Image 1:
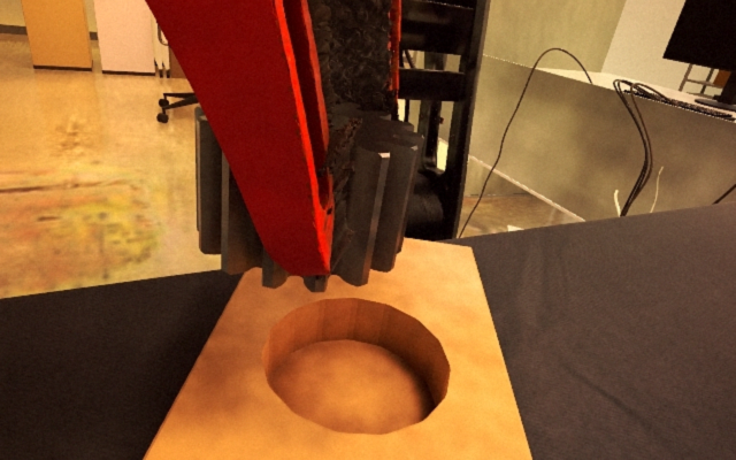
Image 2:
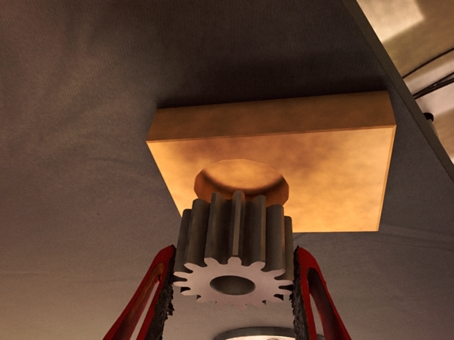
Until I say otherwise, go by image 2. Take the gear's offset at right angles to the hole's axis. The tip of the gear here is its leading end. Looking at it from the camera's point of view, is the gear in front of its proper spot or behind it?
front
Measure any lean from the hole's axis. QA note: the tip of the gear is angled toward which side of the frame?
Left
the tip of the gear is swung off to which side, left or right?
left
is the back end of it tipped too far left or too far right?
right
